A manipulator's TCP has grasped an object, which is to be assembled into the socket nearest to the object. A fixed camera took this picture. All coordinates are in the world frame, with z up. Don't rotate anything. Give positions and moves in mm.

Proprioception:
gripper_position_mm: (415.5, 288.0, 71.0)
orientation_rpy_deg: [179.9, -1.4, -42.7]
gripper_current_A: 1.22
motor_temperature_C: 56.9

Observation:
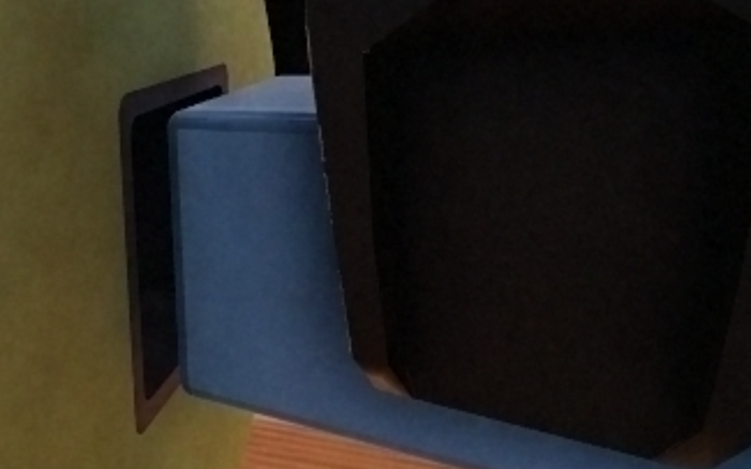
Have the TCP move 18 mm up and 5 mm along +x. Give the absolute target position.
(420.5, 288.0, 89.0)

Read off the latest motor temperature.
56.9 C
